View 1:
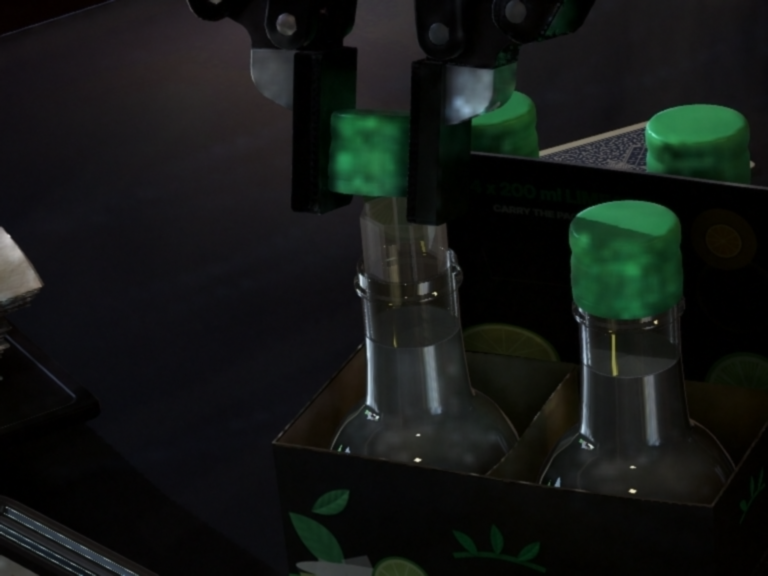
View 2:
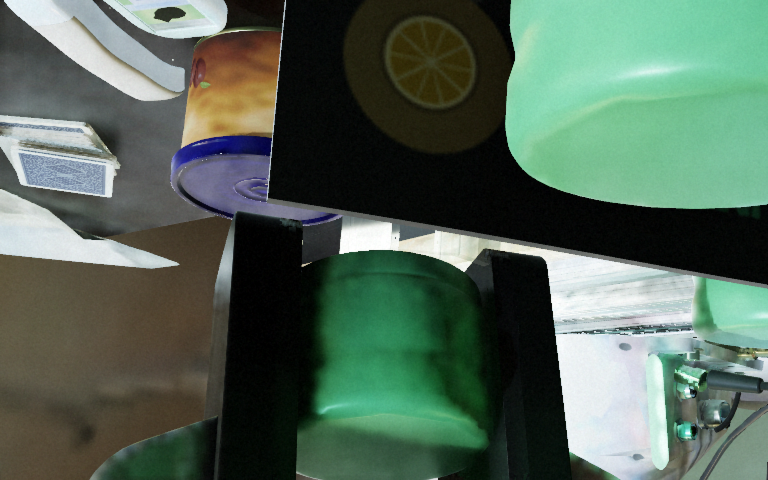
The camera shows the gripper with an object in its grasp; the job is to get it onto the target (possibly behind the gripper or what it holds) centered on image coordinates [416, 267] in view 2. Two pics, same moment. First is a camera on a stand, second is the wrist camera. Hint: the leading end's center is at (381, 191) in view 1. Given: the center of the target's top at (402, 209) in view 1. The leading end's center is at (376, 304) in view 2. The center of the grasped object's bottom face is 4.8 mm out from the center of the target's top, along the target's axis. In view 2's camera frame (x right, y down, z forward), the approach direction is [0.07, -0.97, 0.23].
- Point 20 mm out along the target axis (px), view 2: (406, 434)
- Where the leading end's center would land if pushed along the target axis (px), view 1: (383, 210)
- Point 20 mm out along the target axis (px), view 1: (395, 131)

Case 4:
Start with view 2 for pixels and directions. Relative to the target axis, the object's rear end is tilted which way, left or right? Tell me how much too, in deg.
5 degrees right

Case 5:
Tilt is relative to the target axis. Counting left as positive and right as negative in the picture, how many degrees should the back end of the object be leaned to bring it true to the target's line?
5°

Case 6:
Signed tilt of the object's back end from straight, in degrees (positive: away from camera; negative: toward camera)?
-20°
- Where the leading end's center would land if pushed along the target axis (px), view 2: (379, 265)
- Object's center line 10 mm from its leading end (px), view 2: (378, 380)

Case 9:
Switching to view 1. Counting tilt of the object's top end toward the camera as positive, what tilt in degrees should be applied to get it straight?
19°

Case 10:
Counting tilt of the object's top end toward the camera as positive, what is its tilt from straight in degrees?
-19°
